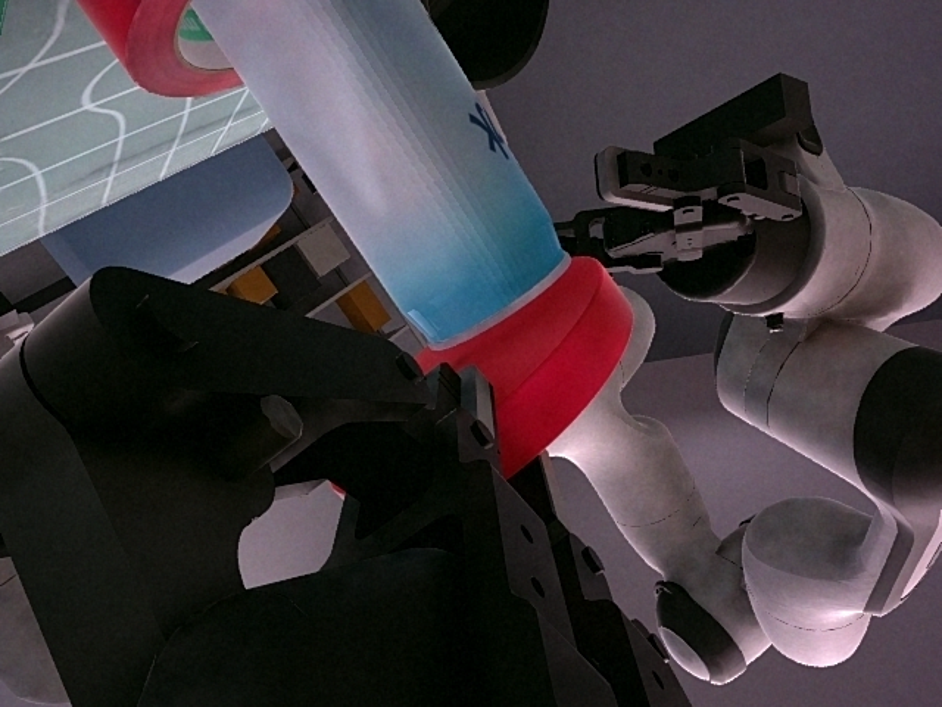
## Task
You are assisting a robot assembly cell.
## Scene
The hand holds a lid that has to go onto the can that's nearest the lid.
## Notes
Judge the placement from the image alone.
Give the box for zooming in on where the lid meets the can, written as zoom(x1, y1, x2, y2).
zoom(210, 150, 760, 700)
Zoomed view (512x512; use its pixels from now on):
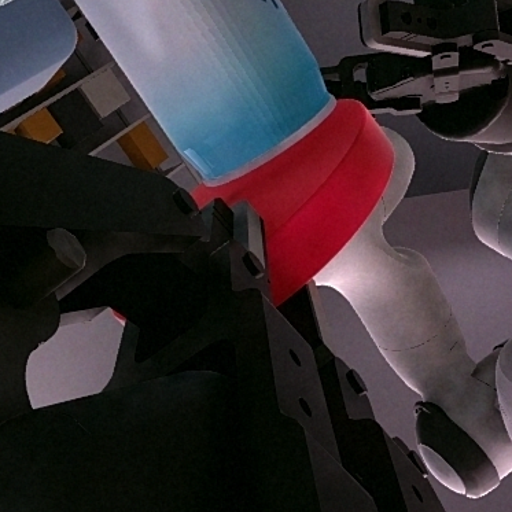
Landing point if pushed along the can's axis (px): [219, 182]
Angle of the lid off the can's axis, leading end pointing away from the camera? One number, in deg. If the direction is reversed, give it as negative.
-2.8
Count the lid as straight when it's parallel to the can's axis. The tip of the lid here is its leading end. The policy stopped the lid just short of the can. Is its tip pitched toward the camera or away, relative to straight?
Its tip is pitched toward the camera.
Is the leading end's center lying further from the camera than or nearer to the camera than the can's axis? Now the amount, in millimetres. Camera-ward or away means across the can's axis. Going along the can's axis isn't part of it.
Can't tell exactly from this view: probably between 15.0 mm nearer and 4.0 mm nearer. A closer look or another angle would help.
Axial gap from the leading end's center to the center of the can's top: 6.2 mm
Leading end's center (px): [231, 199]
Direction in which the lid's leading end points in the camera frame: [-0.62, -0.74, -0.25]
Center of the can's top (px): [269, 142]
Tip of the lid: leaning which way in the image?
Left
